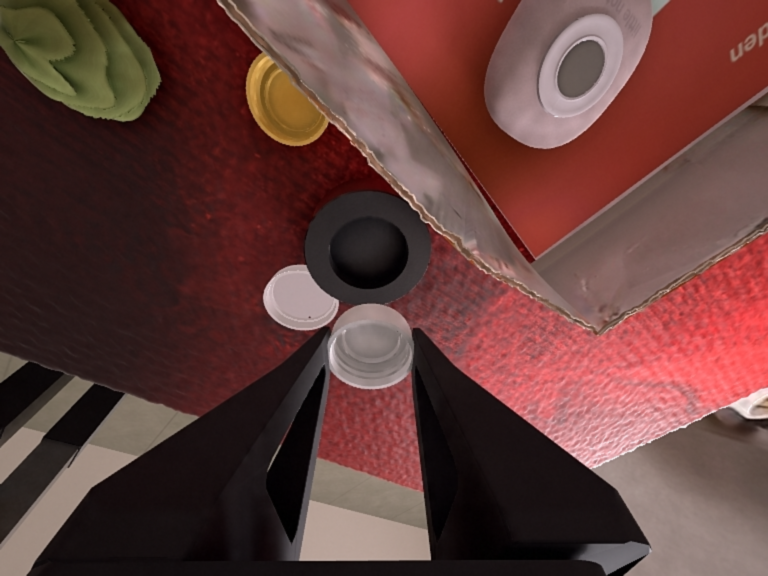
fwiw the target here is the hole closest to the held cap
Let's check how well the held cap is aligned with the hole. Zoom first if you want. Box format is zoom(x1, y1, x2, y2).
zoom(240, 190, 490, 440)
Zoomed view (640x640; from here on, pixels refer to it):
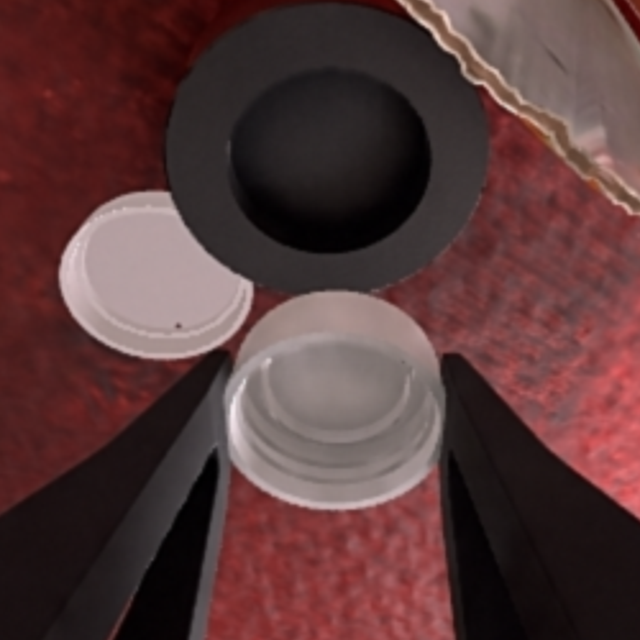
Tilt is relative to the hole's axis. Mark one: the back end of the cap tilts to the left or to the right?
left
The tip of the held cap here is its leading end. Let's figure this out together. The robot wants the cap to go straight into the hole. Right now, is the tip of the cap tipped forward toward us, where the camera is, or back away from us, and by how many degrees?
Back away from us, 5 degrees.
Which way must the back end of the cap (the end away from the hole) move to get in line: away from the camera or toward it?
Away from the camera
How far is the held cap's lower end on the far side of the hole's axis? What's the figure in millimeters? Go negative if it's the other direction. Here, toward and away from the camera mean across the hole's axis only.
+22.3
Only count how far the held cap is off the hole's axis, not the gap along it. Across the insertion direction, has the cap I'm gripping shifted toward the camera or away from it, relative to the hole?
It has shifted away from the camera.
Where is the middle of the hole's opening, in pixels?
(330, 168)
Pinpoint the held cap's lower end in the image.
(337, 371)
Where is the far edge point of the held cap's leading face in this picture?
(343, 446)
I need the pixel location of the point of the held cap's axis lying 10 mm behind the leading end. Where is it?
(335, 411)
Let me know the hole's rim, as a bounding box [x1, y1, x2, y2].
[226, 68, 431, 254]
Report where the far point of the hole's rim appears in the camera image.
(337, 253)
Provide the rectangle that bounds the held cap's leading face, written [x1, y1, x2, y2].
[238, 287, 436, 446]
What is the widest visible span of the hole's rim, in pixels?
205 px
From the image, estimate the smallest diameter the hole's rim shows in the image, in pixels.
185 px
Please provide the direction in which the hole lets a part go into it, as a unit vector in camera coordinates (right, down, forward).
[-0.09, -0.54, 0.84]
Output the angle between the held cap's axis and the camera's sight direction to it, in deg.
37°
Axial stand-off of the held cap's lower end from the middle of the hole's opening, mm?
31.7 mm
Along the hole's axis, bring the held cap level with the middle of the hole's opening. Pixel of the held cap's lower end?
(329, 267)
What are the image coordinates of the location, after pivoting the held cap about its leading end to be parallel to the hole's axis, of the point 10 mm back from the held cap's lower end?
(341, 415)
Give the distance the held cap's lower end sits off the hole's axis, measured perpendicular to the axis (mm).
22.4 mm
